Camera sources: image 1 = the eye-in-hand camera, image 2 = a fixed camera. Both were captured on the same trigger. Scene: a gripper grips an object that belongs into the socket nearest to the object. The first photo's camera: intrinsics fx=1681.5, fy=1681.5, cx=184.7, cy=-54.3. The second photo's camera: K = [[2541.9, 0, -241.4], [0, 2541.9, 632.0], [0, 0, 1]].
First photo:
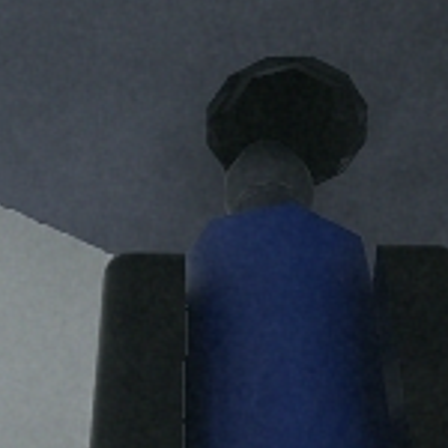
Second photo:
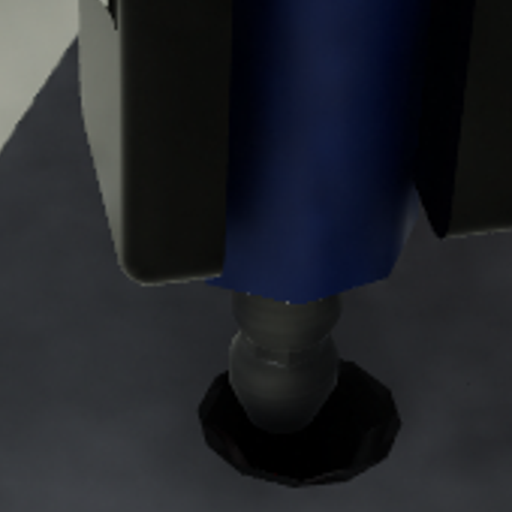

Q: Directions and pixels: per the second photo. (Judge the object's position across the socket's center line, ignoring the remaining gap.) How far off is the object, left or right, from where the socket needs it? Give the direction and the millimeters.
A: 1 mm left
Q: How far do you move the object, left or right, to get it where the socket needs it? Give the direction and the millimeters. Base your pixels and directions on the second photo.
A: 1 mm right
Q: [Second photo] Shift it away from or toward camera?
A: Away
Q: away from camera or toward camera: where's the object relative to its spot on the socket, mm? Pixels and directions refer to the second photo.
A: toward camera, 3 mm
